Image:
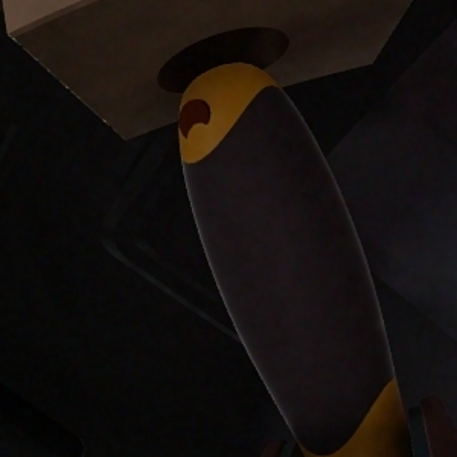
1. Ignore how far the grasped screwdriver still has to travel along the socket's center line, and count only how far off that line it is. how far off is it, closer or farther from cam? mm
farther, 1.9 mm
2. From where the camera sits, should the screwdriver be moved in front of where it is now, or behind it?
in front
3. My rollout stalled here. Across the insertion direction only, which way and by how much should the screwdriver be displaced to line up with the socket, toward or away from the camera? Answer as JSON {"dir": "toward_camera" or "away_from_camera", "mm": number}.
{"dir": "toward_camera", "mm": 1.9}
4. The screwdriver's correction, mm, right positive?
1.9 mm
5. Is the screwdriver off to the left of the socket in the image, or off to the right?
It's off to the left.
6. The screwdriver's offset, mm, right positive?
-1.9 mm
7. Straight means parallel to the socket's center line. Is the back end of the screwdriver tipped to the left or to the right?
right
